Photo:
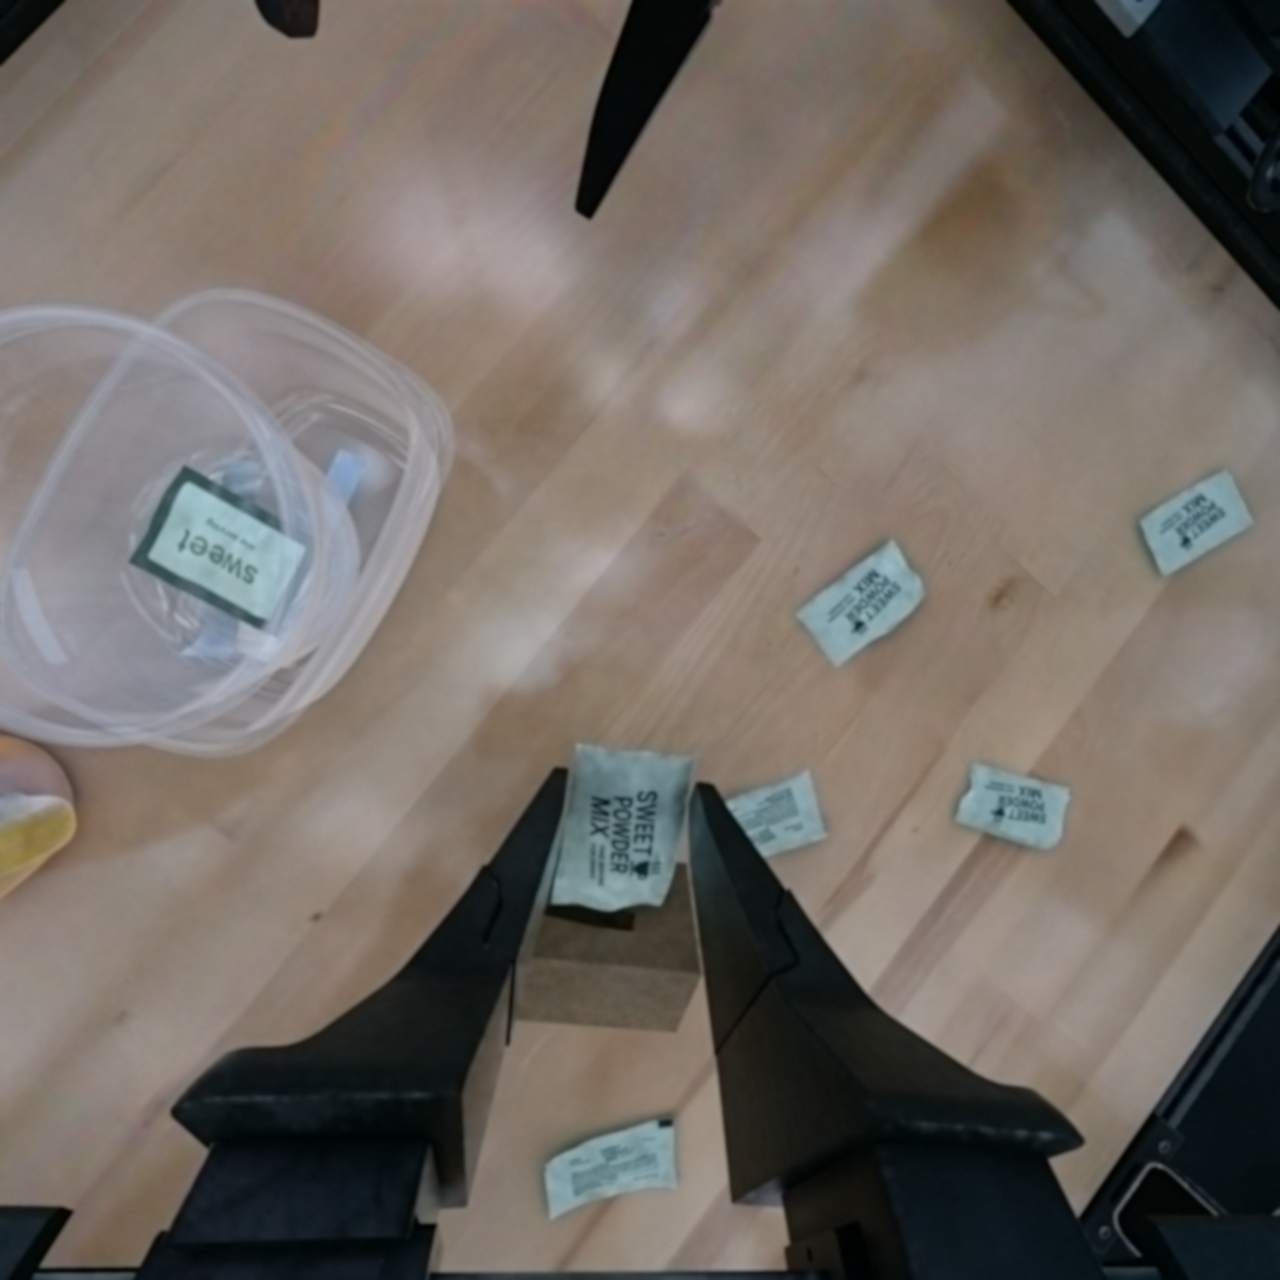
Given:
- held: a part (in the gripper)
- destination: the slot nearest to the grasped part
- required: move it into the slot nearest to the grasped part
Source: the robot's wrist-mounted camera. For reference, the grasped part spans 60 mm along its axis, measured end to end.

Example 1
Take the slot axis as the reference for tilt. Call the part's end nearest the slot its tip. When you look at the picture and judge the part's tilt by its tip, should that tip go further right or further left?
The tip should go further left.
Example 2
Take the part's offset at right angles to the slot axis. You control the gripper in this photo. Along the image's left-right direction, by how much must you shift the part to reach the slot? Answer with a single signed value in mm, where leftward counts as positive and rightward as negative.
+6.2 mm
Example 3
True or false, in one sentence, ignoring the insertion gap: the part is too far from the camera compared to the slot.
False, it is not too far from the camera.
